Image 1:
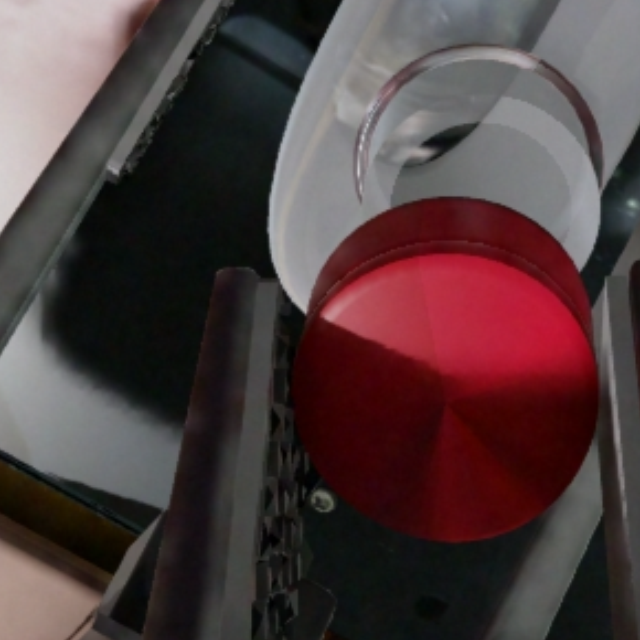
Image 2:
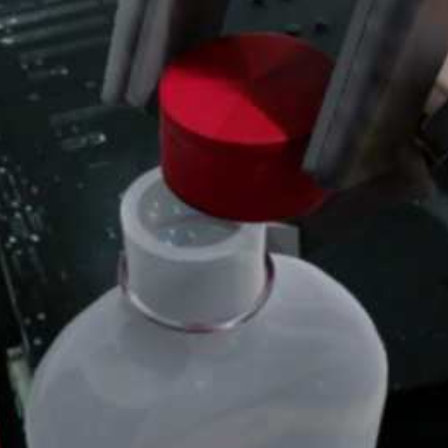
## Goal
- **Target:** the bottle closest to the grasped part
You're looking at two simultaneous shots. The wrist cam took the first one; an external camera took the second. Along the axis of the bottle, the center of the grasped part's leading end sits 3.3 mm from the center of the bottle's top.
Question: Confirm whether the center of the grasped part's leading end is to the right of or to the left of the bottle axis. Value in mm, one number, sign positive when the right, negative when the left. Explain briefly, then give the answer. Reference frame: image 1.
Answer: Leading end at (450, 335), bottle at (480, 210)
Gap along the axis ≈ 3.3 mm
Pushed straight on, it lands at (450, 324)
Its miss has a component of 31.8 px to the left
Scale that way ≈ 9.46 px/mm
Offset = 31.8 / 9.46 = 3.4 mm
=> -3.4

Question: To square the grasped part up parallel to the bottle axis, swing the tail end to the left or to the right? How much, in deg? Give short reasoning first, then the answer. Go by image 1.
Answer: Leading end at (450, 335)
10 mm back along its center line: (448, 371)
If it were straight, that would be at (450, 371)
The difference has a component of 2.0 px to the left
At about 10.09 px/mm, that's 2.0 / 10.09 = 0.2 mm
Its tail end leans asin(0.2 / 10) = 1° that way, so its leading end points to the right
=> 1 deg right

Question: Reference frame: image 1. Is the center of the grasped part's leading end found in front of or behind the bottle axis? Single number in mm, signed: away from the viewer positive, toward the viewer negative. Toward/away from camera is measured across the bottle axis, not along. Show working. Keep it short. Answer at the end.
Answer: Image 1: leading end at (450, 335), bottle at (480, 210)
Image 2: leading end at (247, 160), bottle at (191, 207)
Let g be the gap along the axis, d the offset away from image 1's camera, and s the offset to the right in image 1
s ≈ -3.4 mm
In image 1 it looks 12.9 mm out along the axis: 0.29 g + 0.96 d + 0.03 s = 12.9
In image 2 it looks 8.1 mm out along the axis: 0.7 g + 0.58 d + 0.43 s = 8.1
Solving: g = 3.3 mm, d = 12.6 mm
=> 12.6
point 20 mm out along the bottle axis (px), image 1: (483, 272)
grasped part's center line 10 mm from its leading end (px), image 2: (249, 118)
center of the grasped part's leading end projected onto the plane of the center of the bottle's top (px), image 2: (247, 173)

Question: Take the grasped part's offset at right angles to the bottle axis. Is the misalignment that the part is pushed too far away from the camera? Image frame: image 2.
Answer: Yes

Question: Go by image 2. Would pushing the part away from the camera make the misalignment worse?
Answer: Yes

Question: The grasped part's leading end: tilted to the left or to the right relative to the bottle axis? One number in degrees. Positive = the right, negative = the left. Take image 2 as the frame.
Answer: -1

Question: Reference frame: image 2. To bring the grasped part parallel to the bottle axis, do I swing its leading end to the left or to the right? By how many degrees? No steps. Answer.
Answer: 1 deg right
